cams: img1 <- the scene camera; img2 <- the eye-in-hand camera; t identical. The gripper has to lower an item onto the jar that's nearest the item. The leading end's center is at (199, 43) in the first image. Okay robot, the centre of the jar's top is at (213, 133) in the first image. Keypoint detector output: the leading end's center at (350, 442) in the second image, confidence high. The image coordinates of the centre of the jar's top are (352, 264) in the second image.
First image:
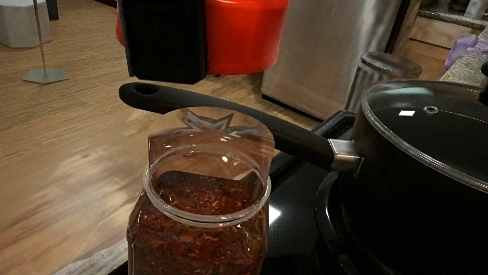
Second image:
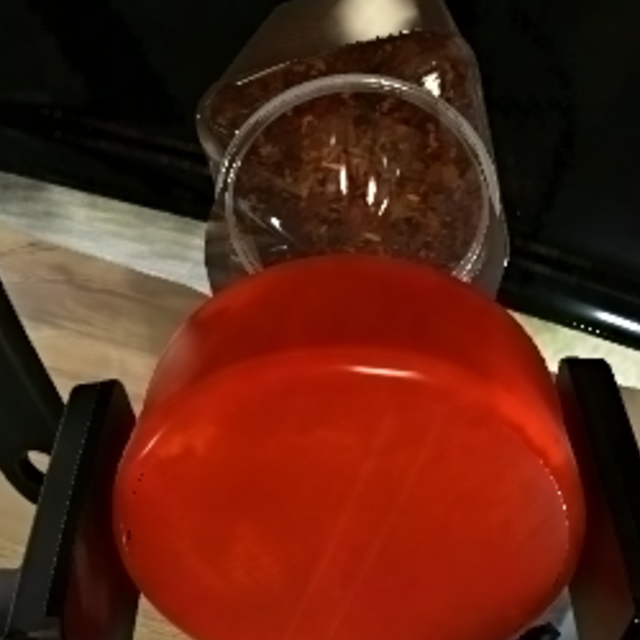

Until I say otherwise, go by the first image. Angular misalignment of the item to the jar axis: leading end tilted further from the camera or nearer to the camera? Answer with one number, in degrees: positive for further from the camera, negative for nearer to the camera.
1
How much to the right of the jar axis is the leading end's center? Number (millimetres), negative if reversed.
-8.0
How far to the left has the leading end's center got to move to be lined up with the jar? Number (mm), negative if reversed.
-8.0
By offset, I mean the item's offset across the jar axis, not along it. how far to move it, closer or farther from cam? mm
closer, 2.4 mm
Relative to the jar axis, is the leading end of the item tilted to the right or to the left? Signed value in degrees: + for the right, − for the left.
-2
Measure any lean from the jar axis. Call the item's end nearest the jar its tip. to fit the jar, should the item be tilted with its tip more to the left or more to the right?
right
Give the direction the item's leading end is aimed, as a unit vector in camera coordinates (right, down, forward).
[-0.17, 0.84, 0.51]
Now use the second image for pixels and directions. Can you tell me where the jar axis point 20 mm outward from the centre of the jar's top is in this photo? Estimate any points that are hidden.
(348, 330)
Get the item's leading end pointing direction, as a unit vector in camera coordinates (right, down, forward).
[0.02, -0.57, 0.82]
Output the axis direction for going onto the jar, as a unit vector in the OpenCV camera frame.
[0.03, -0.60, 0.80]
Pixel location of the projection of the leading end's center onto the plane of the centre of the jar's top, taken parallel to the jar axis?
(357, 307)
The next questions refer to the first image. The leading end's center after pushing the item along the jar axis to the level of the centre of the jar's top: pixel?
(193, 129)
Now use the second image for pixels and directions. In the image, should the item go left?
Yes
